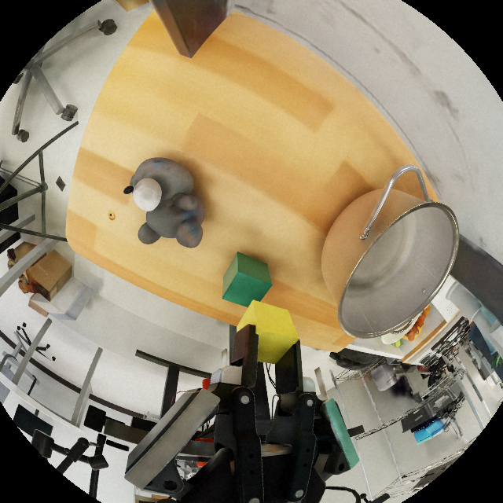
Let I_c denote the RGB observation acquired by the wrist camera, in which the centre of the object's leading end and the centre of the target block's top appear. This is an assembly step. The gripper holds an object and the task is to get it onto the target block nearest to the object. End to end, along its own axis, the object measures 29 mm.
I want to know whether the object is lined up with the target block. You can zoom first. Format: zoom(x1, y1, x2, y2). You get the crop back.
zoom(180, 240, 300, 360)
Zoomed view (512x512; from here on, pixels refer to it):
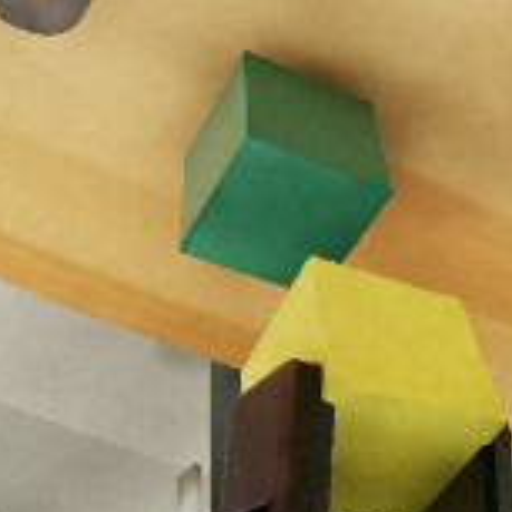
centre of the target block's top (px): (284, 224)
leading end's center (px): (349, 338)
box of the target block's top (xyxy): [175, 135, 398, 299]
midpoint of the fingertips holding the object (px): (370, 409)
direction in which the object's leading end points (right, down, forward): [-0.10, -0.40, 0.91]
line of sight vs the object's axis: 43.7°
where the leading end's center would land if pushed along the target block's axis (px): (338, 268)
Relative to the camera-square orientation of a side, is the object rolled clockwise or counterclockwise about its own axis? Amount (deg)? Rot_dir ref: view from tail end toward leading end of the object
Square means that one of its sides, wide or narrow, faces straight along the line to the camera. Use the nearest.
35.8° clockwise
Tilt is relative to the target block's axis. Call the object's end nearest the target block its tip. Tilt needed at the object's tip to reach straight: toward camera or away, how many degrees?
Toward, 6.3°
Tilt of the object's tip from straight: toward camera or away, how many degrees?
Away, 6.3°
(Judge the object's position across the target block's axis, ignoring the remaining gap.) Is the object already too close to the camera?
No
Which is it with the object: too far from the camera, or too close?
Too far from the camera, 12.7 mm.
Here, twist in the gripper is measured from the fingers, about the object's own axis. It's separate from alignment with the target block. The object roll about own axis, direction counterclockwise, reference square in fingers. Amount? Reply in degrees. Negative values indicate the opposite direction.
2.4
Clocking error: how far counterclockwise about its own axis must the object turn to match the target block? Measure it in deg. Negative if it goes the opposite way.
-2.2
